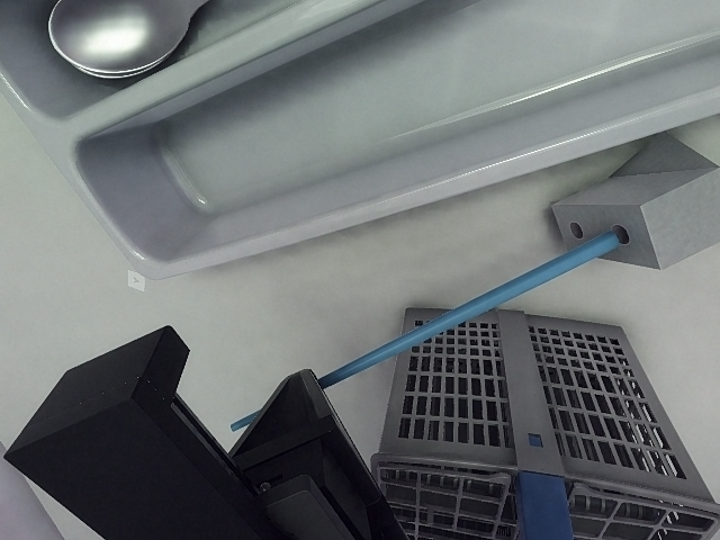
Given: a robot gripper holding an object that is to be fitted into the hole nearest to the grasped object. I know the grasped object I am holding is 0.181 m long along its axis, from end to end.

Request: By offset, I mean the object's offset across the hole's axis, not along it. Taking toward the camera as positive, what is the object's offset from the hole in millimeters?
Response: -1.9 mm
